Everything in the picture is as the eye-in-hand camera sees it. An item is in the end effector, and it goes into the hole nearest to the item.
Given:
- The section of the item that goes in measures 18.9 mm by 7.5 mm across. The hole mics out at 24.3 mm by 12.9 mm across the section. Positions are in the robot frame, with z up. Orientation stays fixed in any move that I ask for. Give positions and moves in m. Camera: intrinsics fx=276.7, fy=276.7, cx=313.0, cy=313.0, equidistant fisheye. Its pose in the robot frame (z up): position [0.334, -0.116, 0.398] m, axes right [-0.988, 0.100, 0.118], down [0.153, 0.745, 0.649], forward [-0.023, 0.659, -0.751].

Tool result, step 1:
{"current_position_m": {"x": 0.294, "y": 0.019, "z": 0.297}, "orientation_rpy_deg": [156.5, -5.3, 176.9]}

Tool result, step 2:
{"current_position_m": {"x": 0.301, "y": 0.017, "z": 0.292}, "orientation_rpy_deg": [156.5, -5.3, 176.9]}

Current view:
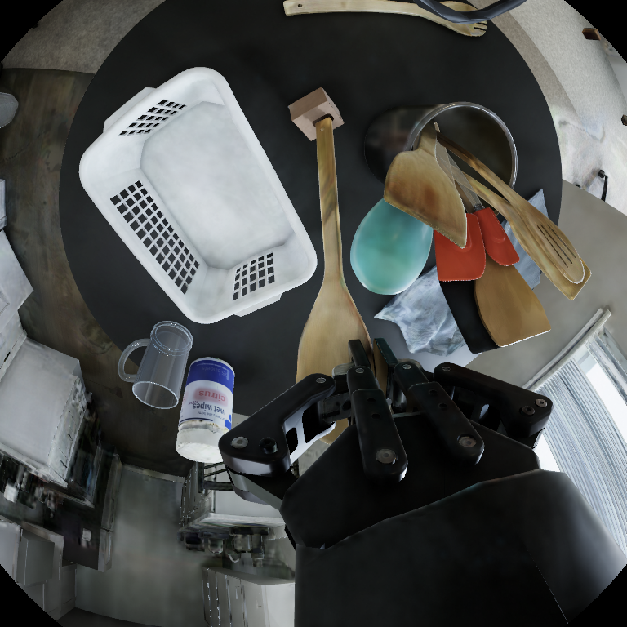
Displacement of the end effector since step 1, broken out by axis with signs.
{"x": 0.007, "y": -0.002, "z": -0.005}
